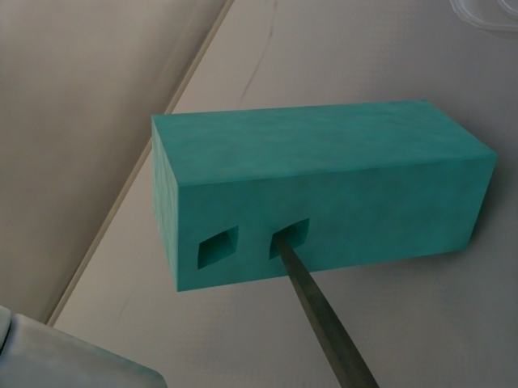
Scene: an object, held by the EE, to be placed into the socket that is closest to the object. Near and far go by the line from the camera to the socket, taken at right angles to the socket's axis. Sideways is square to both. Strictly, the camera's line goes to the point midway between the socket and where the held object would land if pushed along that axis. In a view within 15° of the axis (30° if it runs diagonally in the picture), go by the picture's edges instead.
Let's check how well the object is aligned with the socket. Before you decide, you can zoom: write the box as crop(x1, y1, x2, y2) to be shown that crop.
crop(190, 170, 370, 350)
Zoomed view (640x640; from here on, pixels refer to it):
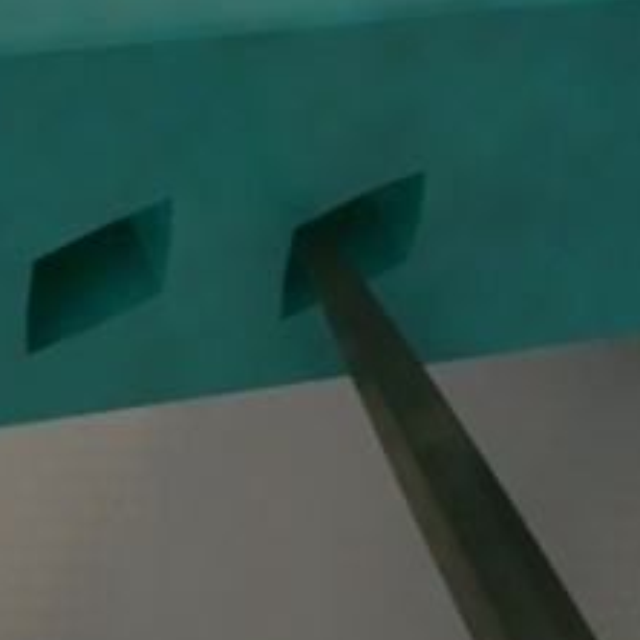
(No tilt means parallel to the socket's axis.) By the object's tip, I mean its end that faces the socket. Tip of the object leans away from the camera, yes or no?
No
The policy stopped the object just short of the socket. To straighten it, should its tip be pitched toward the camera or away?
Its tip should be pitched away from the camera.
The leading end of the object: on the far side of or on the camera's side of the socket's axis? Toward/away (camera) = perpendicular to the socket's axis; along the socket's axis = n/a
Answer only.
Camera's side
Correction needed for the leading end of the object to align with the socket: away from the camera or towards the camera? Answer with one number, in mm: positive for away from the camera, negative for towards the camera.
3.4
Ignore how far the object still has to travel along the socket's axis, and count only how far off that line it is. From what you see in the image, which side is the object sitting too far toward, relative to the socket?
The left
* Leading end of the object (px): [309, 236]
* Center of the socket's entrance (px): [352, 244]
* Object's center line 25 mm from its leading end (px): [466, 523]
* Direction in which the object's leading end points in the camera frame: [-0.33, -0.59, 0.74]
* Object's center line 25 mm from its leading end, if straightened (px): [458, 501]
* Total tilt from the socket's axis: 5°
